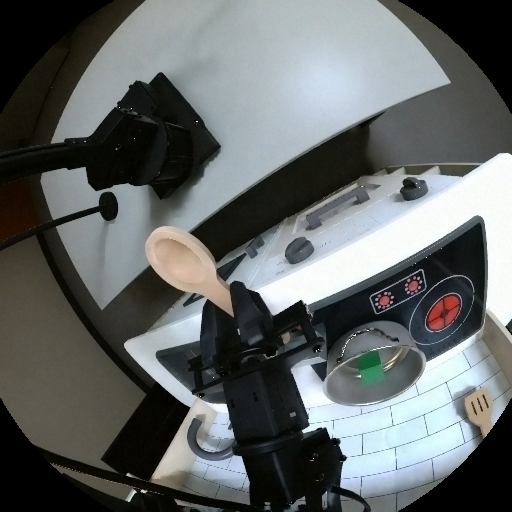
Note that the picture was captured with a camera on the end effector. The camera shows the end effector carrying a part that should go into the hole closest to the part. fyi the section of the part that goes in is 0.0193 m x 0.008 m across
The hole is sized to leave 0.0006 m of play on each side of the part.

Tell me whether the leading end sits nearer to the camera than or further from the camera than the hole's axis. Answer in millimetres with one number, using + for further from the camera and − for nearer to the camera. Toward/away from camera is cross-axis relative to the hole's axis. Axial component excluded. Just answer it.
9.0

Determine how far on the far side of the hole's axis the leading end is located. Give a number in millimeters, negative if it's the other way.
9.0

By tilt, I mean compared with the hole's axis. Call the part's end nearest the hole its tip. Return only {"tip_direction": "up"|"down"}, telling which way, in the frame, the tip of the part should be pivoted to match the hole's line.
{"tip_direction": "up"}

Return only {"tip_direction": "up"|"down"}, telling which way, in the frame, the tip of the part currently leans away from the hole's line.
{"tip_direction": "down"}

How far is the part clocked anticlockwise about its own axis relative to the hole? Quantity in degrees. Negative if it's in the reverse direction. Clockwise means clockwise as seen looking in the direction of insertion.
17

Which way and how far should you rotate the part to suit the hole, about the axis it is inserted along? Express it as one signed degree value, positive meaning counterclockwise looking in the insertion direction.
-17°

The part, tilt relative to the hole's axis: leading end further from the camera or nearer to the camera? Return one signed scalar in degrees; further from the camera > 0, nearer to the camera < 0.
-3

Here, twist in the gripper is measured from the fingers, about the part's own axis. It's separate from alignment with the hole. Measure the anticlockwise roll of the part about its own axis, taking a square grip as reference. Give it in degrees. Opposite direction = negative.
3

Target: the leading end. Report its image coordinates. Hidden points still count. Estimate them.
[284, 340]

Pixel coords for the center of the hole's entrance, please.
[293, 346]

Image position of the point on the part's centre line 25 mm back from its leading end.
[270, 330]

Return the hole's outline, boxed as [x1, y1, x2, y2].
[284, 339, 303, 353]

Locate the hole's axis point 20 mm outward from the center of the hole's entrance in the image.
[283, 340]

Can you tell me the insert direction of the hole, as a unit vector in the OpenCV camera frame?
[0.60, 0.59, 0.54]

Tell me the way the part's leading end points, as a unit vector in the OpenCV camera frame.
[0.60, 0.63, 0.49]

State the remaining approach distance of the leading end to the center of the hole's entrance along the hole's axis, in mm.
6.7 mm

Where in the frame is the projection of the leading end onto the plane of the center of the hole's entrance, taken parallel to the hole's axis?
[287, 342]
